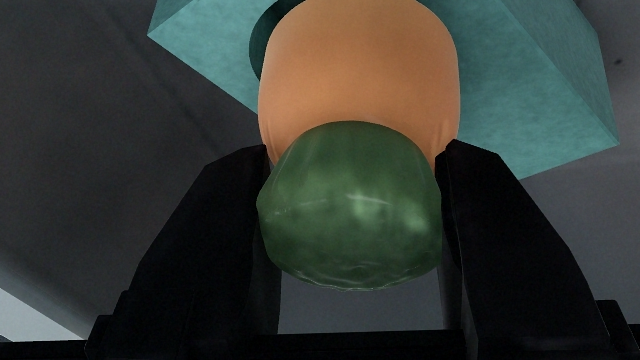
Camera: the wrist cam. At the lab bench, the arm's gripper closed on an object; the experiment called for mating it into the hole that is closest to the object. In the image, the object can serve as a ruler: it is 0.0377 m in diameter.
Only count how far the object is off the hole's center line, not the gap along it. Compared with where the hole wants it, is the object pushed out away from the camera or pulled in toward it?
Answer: Pulled in

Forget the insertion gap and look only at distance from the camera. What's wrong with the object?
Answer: Too close to the camera.

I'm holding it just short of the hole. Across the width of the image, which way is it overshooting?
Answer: To the right.

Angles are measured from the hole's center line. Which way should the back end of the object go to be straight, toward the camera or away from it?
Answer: Away from the camera, by 3°.

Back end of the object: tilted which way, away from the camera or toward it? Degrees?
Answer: Toward the camera, 3°

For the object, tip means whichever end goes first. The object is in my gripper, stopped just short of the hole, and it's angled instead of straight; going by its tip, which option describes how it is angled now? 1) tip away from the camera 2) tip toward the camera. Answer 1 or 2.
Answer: 1
